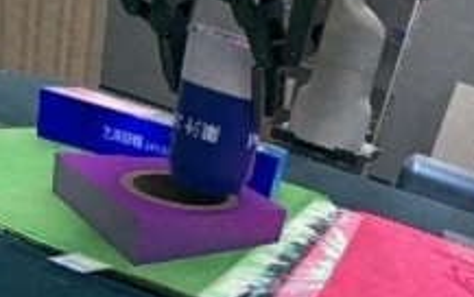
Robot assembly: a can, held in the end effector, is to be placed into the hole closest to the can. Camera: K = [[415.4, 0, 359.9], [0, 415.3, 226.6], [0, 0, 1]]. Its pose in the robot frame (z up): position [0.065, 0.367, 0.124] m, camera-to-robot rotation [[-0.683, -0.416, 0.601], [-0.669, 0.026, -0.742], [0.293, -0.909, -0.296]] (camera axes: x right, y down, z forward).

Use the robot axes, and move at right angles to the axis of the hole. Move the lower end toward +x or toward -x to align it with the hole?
-x
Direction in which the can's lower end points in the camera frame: [-0.29, 0.91, 0.29]
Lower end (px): [207, 182]
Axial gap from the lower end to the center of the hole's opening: 2.3 mm
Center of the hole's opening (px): [182, 189]
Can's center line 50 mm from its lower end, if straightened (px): [221, 113]
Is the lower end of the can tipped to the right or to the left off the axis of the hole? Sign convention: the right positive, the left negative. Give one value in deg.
0
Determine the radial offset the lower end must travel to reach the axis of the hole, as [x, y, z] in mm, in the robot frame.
[-9.3, 21.6, 0.0]
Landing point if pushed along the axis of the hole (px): [206, 185]
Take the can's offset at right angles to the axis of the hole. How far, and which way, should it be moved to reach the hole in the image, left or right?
14.9 mm left
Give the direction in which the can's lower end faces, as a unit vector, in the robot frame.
[0.00, 0.01, -1.00]
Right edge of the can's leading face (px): [242, 189]
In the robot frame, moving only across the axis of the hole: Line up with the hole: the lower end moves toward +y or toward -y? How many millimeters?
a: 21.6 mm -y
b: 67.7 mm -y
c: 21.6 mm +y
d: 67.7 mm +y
c
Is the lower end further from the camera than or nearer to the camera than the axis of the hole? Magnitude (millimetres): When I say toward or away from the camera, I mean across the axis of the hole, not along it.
Can't tell exactly from this view: somewhere between 12.0 mm further and 32.0 mm further. A closer look or another angle would help.
